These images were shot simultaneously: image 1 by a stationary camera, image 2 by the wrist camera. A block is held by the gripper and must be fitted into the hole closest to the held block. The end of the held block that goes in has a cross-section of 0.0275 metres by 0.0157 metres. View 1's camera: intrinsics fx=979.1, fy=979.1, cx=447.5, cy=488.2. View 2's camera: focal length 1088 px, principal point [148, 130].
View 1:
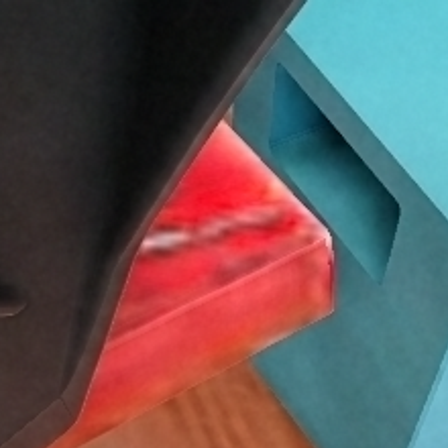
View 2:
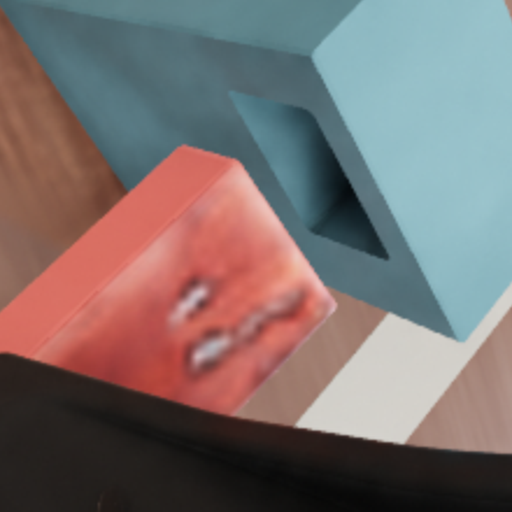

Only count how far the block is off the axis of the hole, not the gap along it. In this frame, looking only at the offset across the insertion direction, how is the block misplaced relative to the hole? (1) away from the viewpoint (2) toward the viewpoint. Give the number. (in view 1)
1
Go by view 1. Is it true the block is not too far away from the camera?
No
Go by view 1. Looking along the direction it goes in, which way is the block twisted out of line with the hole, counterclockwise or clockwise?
It's twisted 8° counterclockwise out of line.
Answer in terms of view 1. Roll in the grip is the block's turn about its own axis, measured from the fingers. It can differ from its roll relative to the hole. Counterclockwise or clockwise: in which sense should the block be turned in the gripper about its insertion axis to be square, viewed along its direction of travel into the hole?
Clockwise
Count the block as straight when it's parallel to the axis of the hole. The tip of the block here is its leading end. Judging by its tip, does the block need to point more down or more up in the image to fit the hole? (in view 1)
down
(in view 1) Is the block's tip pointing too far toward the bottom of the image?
No
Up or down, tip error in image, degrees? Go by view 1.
Up 2°
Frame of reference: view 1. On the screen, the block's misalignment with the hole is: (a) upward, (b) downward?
(b) downward
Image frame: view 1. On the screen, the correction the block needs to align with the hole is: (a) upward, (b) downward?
(a) upward
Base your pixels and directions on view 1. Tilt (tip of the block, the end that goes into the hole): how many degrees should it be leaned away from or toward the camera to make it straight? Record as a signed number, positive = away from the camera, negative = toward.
3°
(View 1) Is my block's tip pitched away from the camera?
No.
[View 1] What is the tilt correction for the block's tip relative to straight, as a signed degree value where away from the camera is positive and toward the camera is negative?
+3°
